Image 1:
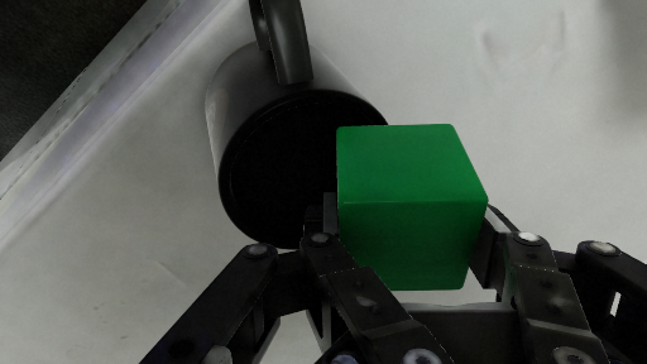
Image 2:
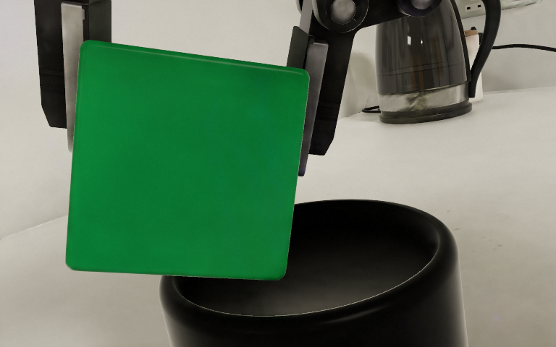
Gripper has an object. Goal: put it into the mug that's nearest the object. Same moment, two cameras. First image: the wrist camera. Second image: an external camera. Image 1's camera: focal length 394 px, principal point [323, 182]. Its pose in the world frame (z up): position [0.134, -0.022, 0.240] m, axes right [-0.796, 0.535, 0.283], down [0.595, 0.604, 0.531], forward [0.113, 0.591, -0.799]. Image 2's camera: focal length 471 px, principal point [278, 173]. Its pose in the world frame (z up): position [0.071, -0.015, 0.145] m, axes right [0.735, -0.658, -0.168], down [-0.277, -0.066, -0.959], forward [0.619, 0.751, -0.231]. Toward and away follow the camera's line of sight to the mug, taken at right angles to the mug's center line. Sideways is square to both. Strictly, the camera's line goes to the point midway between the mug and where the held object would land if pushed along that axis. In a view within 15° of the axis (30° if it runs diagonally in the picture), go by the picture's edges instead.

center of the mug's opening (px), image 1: [314, 181]
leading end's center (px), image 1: [390, 170]
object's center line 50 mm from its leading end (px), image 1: [407, 252]
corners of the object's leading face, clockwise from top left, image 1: [336, 125], [453, 121], [437, 208], [337, 210]
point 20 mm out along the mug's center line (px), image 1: [326, 206]
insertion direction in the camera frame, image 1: [-0.28, -0.53, 0.80]
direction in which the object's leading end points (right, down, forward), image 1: [0.01, -0.62, 0.78]
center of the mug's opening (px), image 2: [302, 244]
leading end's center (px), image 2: [181, 247]
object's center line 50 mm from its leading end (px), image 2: [198, 65]
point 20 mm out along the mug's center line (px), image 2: [291, 180]
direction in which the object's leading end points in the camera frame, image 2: [-0.11, 0.99, 0.11]
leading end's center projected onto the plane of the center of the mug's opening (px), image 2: [187, 276]
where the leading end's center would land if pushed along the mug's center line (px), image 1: [382, 160]
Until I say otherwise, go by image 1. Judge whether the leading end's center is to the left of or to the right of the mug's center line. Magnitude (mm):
right, 32.6 mm
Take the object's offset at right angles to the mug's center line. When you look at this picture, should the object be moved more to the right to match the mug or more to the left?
left
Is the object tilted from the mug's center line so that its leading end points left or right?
right
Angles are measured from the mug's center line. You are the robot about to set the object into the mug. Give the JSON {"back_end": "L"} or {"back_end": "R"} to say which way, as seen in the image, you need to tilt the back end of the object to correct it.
{"back_end": "R"}
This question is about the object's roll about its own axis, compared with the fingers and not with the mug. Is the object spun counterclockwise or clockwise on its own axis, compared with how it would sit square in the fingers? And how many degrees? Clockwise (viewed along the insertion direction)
counterclockwise, 1°
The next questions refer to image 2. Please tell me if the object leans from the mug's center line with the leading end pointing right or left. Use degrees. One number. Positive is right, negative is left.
-17
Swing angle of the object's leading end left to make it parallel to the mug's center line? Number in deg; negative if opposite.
-17
